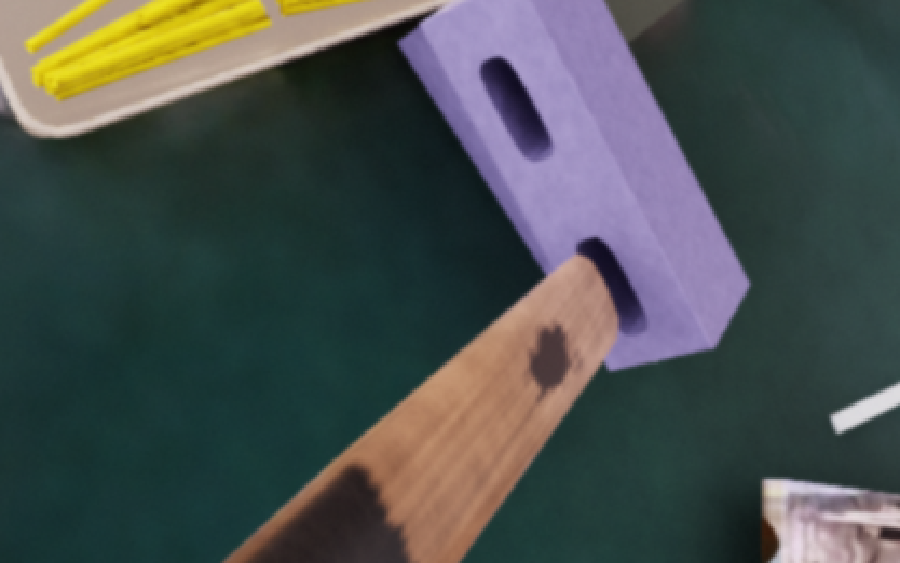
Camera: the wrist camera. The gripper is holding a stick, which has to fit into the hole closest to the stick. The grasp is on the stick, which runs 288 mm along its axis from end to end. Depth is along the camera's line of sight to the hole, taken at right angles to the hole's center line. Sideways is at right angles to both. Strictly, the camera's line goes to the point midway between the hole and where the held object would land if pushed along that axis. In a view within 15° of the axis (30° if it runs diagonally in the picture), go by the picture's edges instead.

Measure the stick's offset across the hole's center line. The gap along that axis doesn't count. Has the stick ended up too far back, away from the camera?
No
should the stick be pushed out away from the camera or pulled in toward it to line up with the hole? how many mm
pushed out away from the camera, 6.2 mm
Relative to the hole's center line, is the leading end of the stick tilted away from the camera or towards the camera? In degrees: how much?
9° away
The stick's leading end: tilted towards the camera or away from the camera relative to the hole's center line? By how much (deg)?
9° away
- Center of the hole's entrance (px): [612, 287]
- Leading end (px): [603, 288]
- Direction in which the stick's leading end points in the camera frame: [0.47, -0.30, 0.83]
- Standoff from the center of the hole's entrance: 10.1 mm
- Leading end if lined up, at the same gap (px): [596, 308]
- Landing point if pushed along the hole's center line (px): [619, 267]
